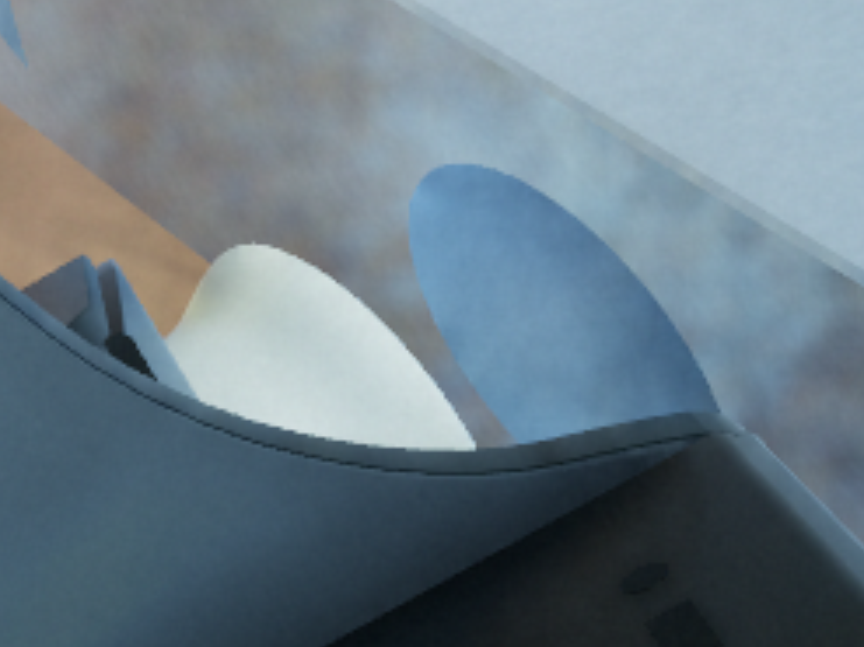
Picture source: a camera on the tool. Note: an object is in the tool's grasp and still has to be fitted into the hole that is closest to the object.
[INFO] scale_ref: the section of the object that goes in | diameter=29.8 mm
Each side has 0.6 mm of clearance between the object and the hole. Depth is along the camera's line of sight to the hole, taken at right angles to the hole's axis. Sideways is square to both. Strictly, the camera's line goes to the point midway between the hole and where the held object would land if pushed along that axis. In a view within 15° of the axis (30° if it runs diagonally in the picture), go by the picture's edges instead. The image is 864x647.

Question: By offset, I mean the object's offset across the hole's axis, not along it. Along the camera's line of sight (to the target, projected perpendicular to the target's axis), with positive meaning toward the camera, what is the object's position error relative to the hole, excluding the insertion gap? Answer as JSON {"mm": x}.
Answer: {"mm": -2.3}
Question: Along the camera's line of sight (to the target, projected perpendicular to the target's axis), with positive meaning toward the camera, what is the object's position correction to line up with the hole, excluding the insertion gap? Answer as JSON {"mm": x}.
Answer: {"mm": 2.3}
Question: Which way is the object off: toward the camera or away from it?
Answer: Away from the camera, 2.3 mm.
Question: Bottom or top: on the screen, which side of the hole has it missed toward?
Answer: top
